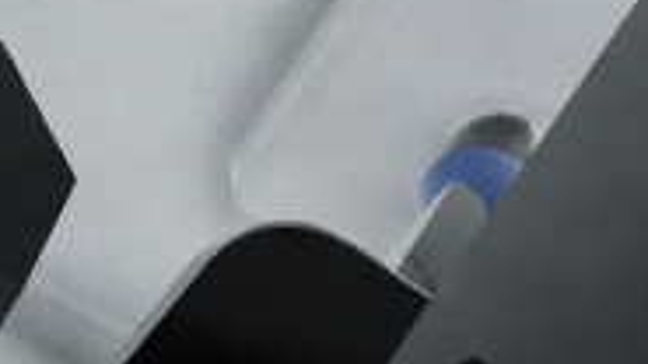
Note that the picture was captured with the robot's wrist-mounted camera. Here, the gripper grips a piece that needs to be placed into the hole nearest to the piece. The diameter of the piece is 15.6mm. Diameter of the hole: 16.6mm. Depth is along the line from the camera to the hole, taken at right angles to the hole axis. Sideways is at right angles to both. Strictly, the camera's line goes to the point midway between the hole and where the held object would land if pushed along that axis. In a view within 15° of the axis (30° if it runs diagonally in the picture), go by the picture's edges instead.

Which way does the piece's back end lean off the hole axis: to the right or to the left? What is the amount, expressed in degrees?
6° left

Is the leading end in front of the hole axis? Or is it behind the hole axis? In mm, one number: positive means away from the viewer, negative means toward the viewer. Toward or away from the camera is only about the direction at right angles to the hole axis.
-7.0

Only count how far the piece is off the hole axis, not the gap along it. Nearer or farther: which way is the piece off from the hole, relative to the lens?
Nearer

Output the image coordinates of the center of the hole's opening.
[497, 169]

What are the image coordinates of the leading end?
[476, 200]

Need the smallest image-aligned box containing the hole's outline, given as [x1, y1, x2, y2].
[442, 114, 553, 224]

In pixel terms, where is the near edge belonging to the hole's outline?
[469, 122]

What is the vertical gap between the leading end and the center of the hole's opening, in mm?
21.2

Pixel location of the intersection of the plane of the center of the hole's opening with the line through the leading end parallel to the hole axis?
[446, 148]
